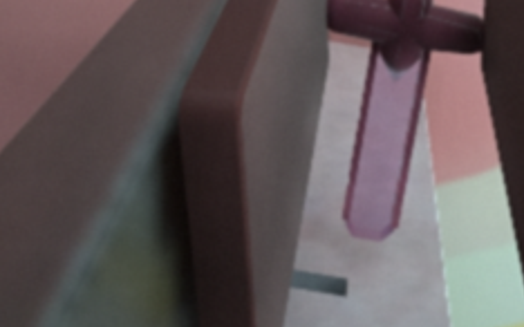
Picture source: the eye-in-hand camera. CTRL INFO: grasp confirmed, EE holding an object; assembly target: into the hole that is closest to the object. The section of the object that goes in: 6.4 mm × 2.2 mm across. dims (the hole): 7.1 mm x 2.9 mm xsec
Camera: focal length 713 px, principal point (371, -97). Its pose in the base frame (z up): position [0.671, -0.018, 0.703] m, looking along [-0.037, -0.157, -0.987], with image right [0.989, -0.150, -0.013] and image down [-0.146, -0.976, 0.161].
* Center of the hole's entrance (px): (315, 282)
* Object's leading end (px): (367, 234)
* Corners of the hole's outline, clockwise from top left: (285, 268), (347, 278), (346, 296), (282, 285)
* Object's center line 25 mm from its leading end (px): (404, 27)
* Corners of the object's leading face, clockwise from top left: (343, 224), (391, 232), (391, 243), (342, 235)
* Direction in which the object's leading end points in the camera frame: [-0.16, 0.97, 0.16]
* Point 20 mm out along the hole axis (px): (345, 115)
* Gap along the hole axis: 0.004 m
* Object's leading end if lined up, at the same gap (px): (322, 246)
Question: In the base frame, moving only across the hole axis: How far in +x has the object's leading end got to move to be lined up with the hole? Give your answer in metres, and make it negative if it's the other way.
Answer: -0.005
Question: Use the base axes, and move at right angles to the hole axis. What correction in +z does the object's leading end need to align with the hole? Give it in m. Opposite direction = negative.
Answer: +0.003
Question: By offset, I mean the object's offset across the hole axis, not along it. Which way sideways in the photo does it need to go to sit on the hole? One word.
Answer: left
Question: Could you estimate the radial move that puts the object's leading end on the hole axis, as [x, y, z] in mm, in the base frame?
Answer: [-4.7, 1.6, 3.5]
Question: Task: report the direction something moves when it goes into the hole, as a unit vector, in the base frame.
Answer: [-0.32, -0.95, 0.00]
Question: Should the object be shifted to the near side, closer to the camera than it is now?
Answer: Yes
